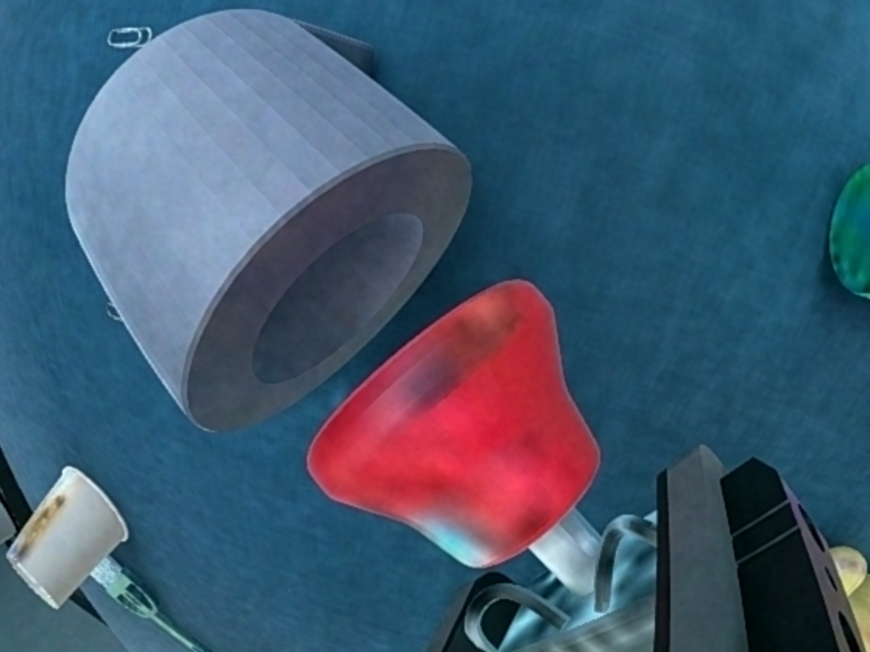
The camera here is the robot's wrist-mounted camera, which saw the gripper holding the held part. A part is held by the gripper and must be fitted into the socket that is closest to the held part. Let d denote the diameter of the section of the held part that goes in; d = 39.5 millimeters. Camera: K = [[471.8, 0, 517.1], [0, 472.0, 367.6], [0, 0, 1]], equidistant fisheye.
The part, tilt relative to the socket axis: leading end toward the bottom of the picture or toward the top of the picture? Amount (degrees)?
5 degrees up
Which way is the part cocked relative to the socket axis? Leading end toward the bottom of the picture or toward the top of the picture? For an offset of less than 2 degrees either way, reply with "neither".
Up
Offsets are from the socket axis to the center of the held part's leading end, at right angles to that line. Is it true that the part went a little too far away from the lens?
No
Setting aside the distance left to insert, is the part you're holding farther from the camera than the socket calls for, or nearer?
Nearer
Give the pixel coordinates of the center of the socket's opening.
(341, 302)
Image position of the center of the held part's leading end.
(414, 370)
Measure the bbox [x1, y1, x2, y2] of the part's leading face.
[300, 273, 521, 461]
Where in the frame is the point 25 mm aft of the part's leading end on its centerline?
(532, 507)
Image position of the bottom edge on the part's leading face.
(310, 460)
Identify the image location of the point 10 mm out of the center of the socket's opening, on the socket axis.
(378, 341)
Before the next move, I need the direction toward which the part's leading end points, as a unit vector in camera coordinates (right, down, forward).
[-0.65, -0.76, 0.01]
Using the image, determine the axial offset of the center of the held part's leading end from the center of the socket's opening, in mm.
20.7
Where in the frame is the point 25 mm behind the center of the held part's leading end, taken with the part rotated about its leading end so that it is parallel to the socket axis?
(544, 495)
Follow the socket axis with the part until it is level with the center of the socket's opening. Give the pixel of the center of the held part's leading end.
(318, 271)
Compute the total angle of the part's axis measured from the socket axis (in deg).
5
